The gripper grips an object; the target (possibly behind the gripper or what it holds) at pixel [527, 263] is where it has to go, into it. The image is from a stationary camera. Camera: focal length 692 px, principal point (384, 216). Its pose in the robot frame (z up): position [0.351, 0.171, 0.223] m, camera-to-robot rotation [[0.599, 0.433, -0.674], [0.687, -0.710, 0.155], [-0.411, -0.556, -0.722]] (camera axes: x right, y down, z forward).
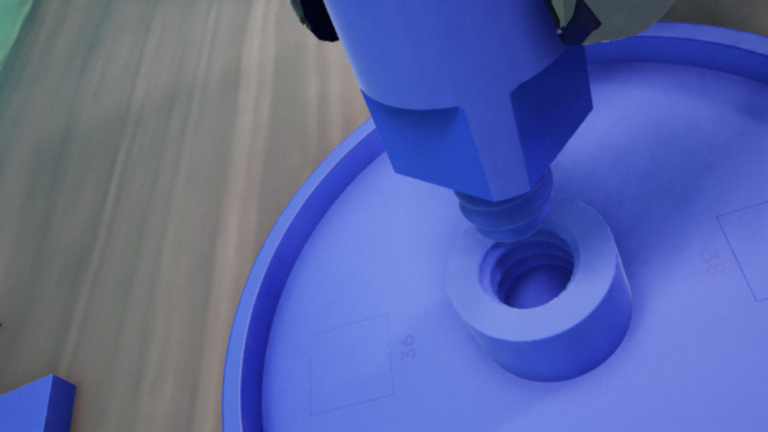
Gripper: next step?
Tilt the object's tail end 8° left and 7° toward the camera, pivoting on its leading end. Shift the object 1.5 mm left and 1.5 mm toward the camera. Then slide it straight in.

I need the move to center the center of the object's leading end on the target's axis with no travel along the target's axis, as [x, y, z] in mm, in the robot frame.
[0.6, -2.0, 0.0]

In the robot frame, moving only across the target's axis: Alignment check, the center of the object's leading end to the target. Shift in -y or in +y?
-y

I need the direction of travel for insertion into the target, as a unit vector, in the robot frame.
[0.00, 0.00, -1.00]

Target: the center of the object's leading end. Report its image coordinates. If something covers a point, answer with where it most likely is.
(511, 217)

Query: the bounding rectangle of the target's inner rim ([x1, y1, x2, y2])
[479, 220, 579, 308]

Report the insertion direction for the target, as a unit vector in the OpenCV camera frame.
[0.41, 0.56, 0.72]

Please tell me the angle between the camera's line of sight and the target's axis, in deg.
34

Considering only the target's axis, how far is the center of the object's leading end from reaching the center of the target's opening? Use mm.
17.7 mm

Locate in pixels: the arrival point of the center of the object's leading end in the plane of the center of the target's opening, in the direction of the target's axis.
(530, 256)
